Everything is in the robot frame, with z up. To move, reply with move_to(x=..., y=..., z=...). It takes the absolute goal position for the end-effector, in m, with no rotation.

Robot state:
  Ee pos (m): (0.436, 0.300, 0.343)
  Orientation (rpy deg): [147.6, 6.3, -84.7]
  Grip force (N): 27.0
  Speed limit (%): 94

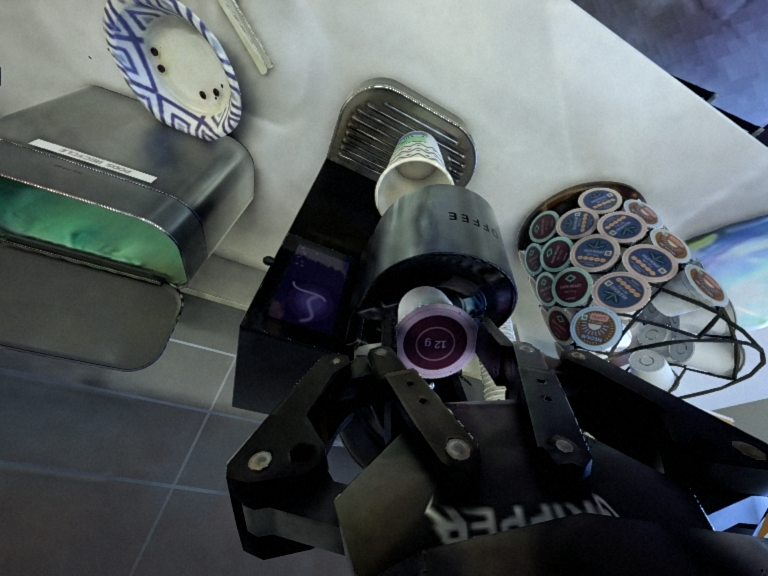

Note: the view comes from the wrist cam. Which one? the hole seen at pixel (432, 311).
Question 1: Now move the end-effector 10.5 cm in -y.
move_to(x=0.436, y=0.195, z=0.343)
